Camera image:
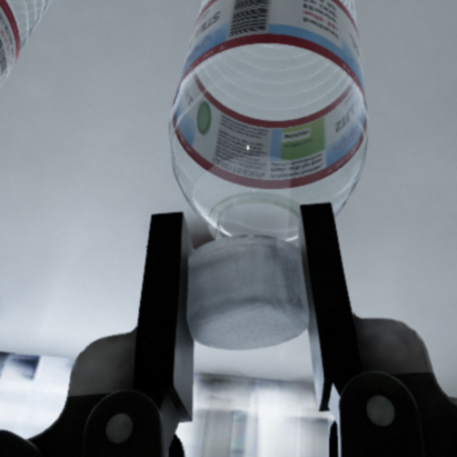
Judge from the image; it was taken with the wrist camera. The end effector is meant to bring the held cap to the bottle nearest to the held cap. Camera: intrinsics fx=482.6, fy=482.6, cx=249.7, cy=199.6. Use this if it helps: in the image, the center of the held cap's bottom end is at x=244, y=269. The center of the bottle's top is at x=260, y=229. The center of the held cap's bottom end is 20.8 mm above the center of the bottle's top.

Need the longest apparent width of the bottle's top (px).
106 px
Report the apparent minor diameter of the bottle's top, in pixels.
61 px
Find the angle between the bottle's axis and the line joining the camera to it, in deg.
55 degrees
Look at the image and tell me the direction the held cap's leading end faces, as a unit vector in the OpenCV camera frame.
[-0.07, -0.78, 0.62]
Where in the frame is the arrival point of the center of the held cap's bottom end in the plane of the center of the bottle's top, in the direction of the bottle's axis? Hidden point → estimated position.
x=251, y=199
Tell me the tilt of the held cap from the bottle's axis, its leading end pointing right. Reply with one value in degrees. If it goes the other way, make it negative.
-8
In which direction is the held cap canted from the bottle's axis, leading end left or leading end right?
Left
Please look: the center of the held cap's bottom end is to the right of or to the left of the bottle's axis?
Left
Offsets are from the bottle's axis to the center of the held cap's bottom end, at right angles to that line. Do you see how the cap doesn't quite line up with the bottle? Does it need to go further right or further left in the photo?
It needs to go further right.
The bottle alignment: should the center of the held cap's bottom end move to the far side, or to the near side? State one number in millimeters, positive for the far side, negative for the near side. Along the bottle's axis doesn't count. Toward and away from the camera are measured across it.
13.2
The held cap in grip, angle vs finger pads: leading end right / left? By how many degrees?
Left, 1 degree
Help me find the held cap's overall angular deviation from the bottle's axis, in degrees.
8 degrees
